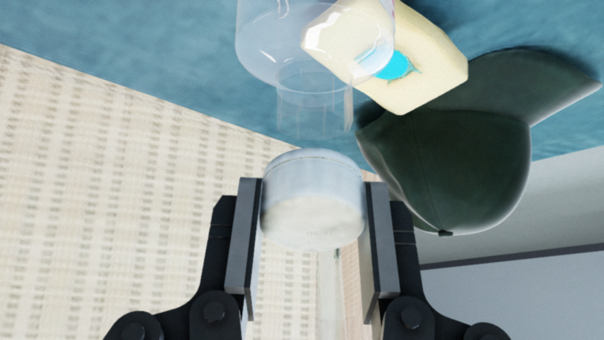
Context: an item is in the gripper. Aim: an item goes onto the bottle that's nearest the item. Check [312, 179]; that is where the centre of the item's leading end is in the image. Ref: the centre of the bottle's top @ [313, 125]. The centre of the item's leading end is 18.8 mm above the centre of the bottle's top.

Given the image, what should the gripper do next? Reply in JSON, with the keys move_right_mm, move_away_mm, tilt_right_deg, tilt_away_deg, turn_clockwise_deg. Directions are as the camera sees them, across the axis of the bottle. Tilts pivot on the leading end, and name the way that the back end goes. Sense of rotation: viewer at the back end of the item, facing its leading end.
{"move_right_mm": 0.4, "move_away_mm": 0.7, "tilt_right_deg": 0, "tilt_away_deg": 19, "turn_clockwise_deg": 0}
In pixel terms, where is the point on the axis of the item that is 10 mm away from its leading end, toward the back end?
[312, 205]
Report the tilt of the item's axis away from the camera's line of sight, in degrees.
53°
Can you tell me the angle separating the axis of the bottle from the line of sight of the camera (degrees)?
66°
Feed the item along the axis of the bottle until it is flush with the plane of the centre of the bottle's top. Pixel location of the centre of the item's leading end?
[312, 124]
